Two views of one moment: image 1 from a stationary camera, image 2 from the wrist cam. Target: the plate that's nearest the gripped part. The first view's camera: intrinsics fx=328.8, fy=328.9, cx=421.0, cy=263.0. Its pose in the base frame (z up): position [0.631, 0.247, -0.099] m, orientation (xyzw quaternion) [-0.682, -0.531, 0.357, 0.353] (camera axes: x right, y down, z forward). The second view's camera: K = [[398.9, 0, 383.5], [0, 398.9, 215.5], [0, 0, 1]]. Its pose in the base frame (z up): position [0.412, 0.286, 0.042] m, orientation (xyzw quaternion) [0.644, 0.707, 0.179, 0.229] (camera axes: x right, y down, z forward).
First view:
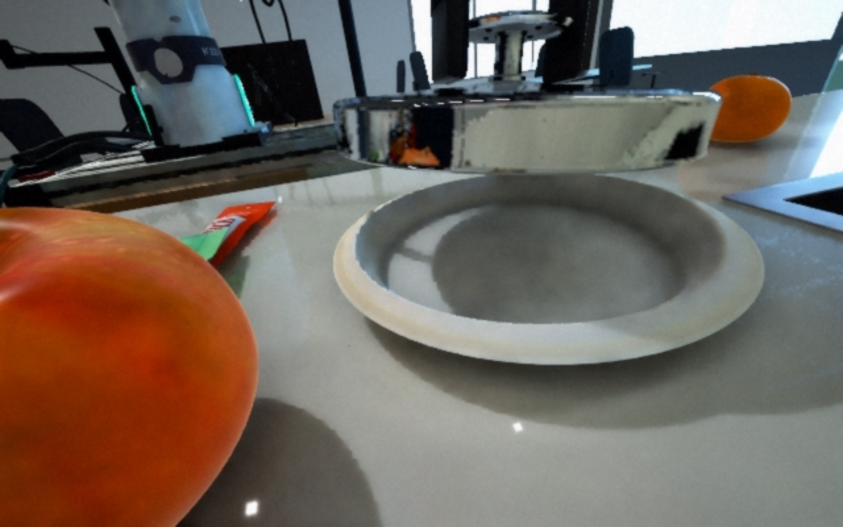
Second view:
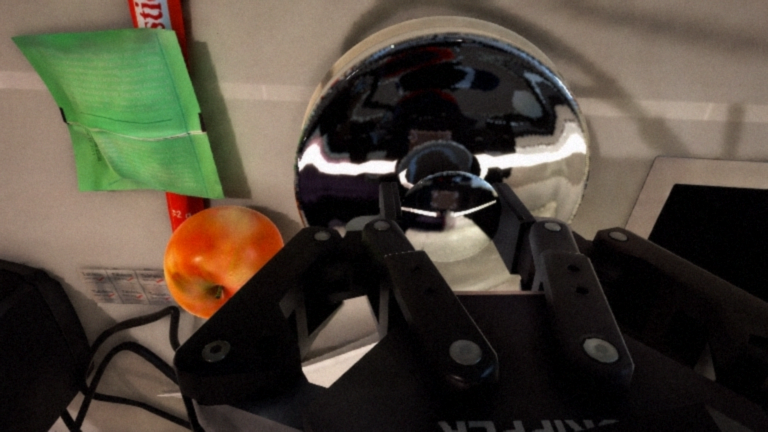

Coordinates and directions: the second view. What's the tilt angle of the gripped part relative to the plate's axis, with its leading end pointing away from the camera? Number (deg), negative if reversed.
2

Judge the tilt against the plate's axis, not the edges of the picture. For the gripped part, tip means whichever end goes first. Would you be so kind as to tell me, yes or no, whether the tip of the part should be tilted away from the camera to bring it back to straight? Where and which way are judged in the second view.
No

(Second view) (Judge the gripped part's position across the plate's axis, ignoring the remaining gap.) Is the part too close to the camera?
Yes.
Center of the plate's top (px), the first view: (517, 220)
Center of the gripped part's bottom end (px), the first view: (501, 146)
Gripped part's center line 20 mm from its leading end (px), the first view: (505, 90)
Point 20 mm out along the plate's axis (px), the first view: (519, 172)
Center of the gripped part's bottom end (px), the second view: (436, 176)
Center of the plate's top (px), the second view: (437, 171)
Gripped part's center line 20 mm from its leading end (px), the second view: (442, 196)
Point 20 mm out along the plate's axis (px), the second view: (437, 189)
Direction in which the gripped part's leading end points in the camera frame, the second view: [-0.01, -0.51, 0.86]
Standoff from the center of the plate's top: 28 mm
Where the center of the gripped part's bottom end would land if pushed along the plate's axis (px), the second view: (435, 151)
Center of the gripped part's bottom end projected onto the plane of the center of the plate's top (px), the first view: (500, 212)

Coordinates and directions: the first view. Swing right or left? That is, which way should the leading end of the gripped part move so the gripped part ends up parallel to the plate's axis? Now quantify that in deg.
4 deg right

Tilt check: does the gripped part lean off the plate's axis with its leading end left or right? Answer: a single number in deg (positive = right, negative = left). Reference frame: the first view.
-4

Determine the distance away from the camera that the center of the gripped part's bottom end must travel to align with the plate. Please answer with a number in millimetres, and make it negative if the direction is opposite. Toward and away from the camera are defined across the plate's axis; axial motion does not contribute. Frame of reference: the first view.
-10
